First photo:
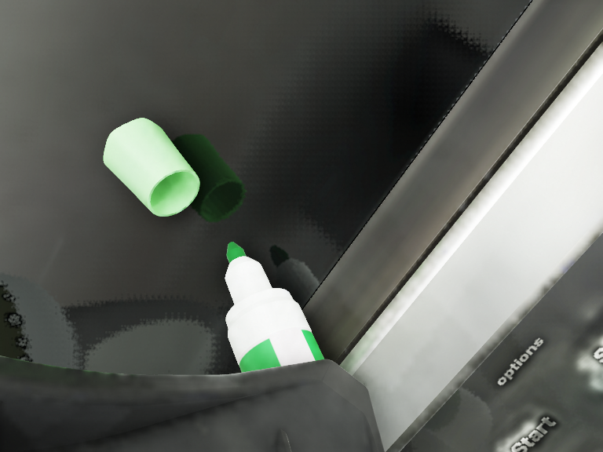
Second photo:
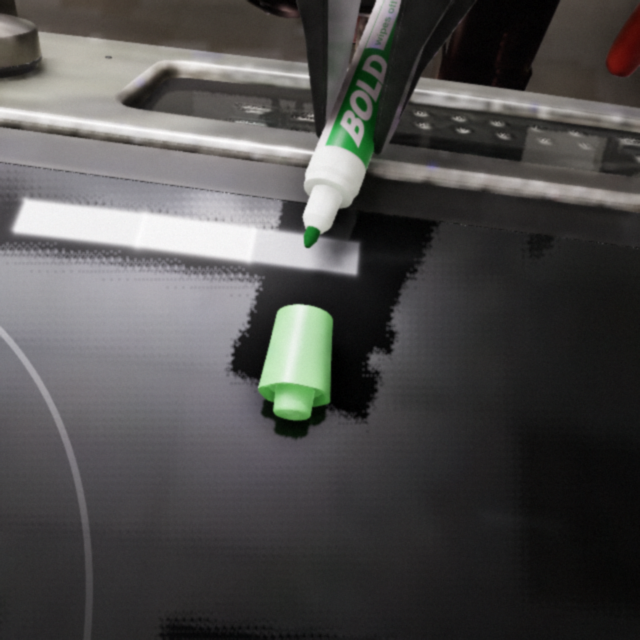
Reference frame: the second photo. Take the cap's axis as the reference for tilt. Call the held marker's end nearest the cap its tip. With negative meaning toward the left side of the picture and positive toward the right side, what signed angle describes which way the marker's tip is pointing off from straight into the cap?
-12°
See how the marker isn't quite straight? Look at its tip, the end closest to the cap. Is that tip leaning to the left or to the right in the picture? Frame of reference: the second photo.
Left
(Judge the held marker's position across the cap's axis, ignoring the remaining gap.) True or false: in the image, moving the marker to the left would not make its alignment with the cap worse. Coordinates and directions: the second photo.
False
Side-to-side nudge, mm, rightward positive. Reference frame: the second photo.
2.2 mm
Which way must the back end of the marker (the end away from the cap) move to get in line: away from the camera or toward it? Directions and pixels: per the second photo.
Away from the camera
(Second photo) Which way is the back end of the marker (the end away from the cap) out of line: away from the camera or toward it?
Toward it
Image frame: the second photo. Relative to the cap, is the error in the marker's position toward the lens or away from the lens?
Away from the lens
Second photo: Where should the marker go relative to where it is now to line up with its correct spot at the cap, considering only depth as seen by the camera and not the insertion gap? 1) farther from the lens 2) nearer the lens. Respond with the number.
2
